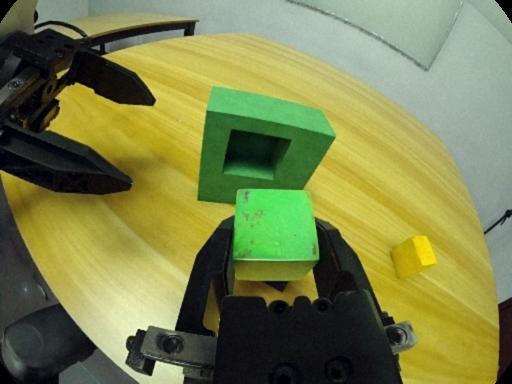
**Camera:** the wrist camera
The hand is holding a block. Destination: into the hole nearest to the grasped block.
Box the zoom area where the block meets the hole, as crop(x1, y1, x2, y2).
crop(150, 70, 390, 310)
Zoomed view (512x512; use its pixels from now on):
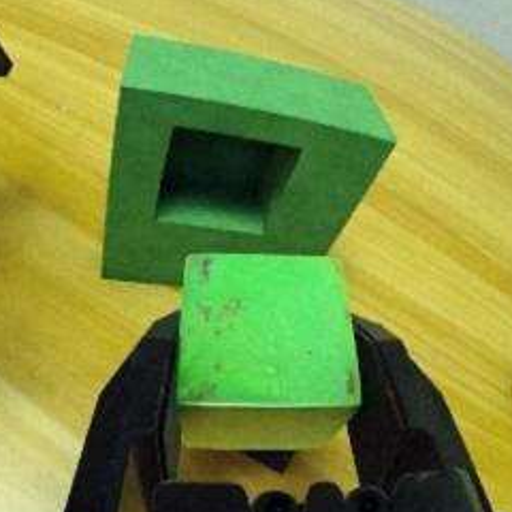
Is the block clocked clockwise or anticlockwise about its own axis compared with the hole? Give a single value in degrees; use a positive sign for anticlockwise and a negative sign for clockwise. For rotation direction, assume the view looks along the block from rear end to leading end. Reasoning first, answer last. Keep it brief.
Across its leading end, its midline runs from (188, 293) to (326, 297)
Matched to the hole, that would run from (189, 285) to (321, 305)
So it's rolled about 13° anticlockwise
=> 13
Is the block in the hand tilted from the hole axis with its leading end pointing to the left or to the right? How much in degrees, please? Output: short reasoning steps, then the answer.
Leading end at (258, 295)
30 mm back along its center line: (261, 396)
If it were straight, that would be at (270, 395)
The difference has a component of 9.7 px to the left
At about 4.02 px/mm, that's 9.7 / 4.02 = 2.4 mm
Its rear end leans asin(2.4 / 30) = 5° that way, so its leading end points to the right
=> 5 deg right
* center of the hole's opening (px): (223, 185)
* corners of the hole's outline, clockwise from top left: (173, 125), (304, 149), (263, 234), (152, 220)
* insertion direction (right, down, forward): [-0.06, -0.78, 0.62]
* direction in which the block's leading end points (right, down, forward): [0.01, -0.80, 0.60]
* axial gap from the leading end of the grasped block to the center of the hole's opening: 48.0 mm
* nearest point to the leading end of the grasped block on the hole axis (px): (234, 300)
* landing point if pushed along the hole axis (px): (243, 182)
